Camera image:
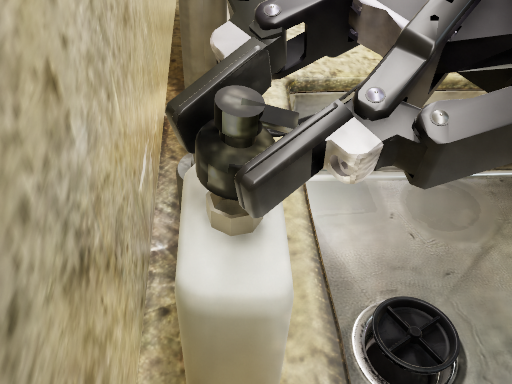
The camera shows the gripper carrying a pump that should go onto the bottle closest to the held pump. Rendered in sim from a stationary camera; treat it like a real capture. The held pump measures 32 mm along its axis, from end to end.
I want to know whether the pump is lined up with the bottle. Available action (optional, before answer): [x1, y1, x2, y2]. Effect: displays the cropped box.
[160, 30, 380, 250]
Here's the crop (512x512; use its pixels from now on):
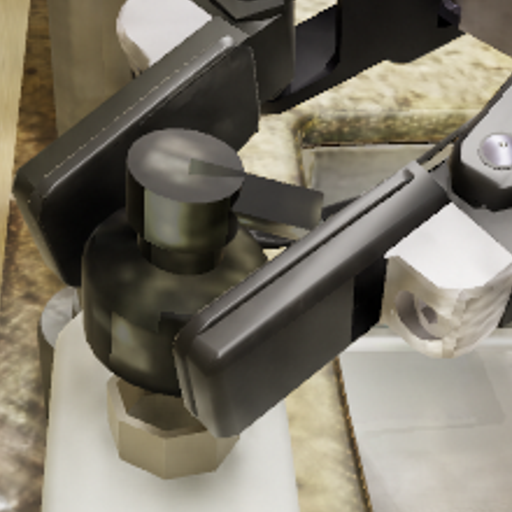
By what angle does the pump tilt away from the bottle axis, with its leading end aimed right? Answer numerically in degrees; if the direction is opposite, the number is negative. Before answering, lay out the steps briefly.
Leading end at (173,332)
30 mm back along its center line: (185,167)
If it were straight, that would be at (173,149)
The difference has a component of 11.5 px right
At about 8.33 px/mm, that's 11.5 / 8.33 = 1.4 mm
Its rear end leans asin(1.4 / 30) = 3° that way, so its leading end points left
Answer: -3
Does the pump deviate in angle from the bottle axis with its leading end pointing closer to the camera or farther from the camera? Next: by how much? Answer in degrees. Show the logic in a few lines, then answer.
If it were straight, the pump would be seen about 48° from end-on
It's seen about 41° from end-on
Its rear end leans 48 - 41 = 7° closer to the camera, so its leading end points farther from the camera
Answer: Farther, 7°
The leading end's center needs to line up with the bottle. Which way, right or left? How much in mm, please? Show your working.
Leading end at (173,332), bottle at (174,389)
Gap along the axis ≈ 10.6 mm
Pushed straight on, it lands at (173,386)
Its miss has a component of 0.5 px left
Scale that way ≈ 6.89 px/mm
Offset = 0.5 / 6.89 = 0.1 mm
Answer: Right, 0.1 mm
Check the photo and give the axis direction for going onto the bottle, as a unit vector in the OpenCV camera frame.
[-0.03, 0.72, 0.70]
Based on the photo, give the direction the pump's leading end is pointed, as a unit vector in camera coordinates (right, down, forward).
[-0.08, 0.63, 0.78]
